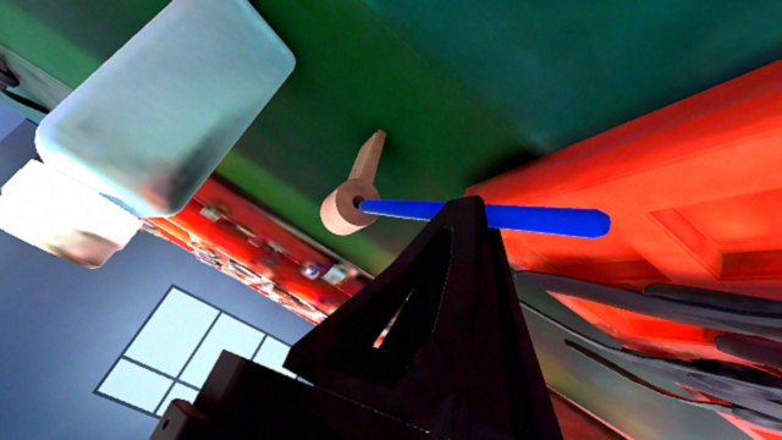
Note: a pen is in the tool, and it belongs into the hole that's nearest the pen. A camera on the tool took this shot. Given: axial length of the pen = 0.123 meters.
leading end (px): x=361, y=205
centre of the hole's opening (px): x=359, y=202
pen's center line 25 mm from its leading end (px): x=388, y=207
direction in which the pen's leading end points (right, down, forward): [-0.58, -0.07, 0.81]
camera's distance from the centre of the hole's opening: 19.8 cm
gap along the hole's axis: 3.1 mm
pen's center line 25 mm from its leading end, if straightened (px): x=379, y=194
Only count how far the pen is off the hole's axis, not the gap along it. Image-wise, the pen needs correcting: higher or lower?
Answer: Higher
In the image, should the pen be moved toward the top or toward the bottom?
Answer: Top
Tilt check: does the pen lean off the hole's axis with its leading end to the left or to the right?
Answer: left
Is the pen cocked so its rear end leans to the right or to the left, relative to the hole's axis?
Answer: right
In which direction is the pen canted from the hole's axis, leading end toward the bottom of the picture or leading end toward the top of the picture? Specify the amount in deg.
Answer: 14 deg up
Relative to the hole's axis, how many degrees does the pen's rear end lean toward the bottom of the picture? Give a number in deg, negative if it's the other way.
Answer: +14
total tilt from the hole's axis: 18 deg
